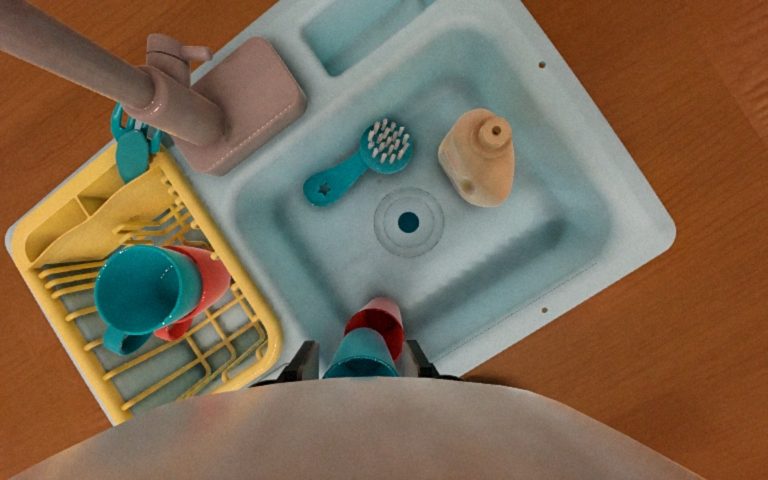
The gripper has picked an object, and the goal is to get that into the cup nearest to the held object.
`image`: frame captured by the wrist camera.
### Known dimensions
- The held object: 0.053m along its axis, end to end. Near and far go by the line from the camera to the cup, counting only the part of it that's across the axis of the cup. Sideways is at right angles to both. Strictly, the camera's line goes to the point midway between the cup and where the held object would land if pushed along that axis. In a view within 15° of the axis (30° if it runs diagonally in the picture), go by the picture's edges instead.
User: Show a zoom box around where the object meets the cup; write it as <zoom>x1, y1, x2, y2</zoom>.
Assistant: <zoom>300, 260, 440, 400</zoom>
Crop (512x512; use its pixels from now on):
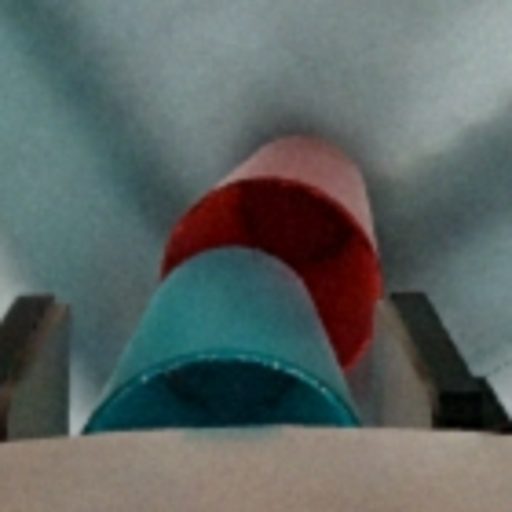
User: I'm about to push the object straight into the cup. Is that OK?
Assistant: Not yet. Tilt the object's rear end 8.2° left and 3.3° away from the camera, pivoting on its leading end. Shift the object 3.6 mm right and 8.0 mm toward the camera. Then push it straight in.
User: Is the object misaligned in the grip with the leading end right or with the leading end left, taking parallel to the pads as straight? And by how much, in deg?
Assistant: right, 1.1°
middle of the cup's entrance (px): [269, 288]
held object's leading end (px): [232, 330]
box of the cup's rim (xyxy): [166, 184, 374, 392]
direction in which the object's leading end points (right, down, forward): [-0.05, -0.04, 1.00]
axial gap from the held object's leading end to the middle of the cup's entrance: 4.6 mm
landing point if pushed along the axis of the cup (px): [236, 319]
